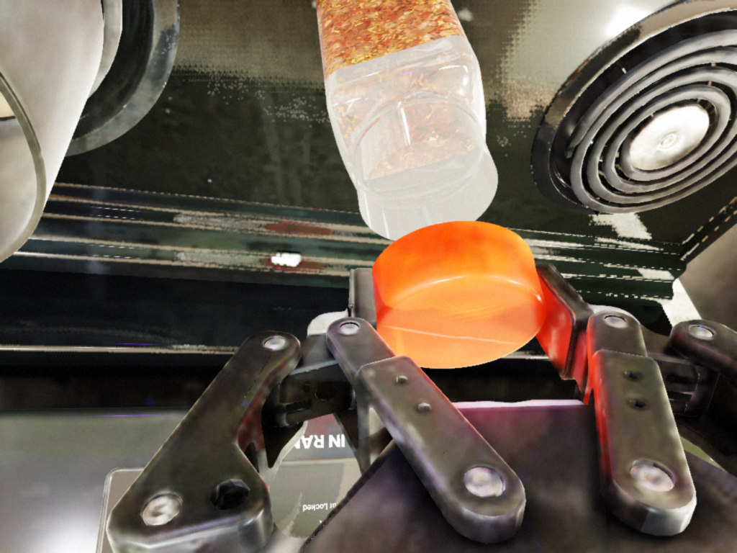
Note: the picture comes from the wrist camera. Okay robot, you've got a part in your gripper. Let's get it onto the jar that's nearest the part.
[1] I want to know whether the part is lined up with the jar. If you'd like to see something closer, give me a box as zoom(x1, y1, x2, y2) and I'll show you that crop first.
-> zoom(250, 30, 600, 380)
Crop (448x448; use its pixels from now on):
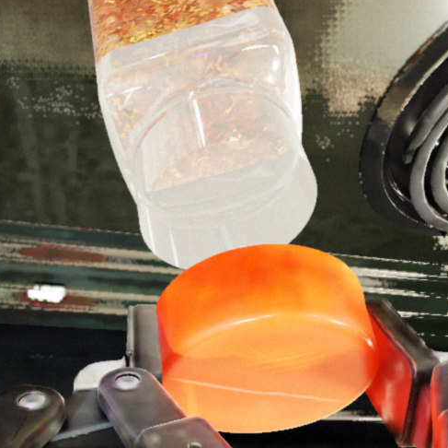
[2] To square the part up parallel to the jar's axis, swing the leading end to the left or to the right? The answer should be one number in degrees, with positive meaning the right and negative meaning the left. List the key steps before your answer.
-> Leading end at x=255, y=314
20 mm back along its center line: x=266, y=377
If it were straight, that would be at x=272, y=378
The difference has a component of 6.0 px to the left
At about 4.04 px/mm, that's 6.0 / 4.04 = 1.5 mm
Its rear end leans asin(1.5 / 20) = 4° that way, so its leading end points to the right
Final answer: -4
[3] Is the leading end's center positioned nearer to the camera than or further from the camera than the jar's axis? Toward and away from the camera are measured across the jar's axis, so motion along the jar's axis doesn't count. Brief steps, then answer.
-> Leading end at x=255, y=314, jar at x=228, y=213
Gap along the axis ≈ 27.3 mm
Pushed straight on, it lands at x=235, y=240
Its miss has a component of 28.4 px further from the camera
Scale that way ≈ 2.37 px/mm
Offset = 28.4 / 2.37 = 12.0 mm
Final answer: Further
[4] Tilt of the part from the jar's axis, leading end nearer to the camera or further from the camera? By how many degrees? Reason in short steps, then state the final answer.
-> If it were straight, the part would be seen about 56° from end-on
It's seen about 53° from end-on
Its rear end leans 56 - 53 = 3° nearer to the camera, so its leading end points further from the camera
Final answer: 3° further
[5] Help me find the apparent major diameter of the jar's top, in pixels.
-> 183
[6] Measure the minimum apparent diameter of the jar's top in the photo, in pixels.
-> 127
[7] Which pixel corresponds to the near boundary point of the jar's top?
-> x=209, y=144
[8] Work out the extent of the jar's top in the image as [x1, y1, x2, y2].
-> [139, 139, 317, 272]
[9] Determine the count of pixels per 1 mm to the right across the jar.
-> 3.6
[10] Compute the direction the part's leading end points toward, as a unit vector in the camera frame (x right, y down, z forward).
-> [-0.03, -0.79, 0.61]
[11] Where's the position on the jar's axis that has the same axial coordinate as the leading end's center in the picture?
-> x=248, y=288
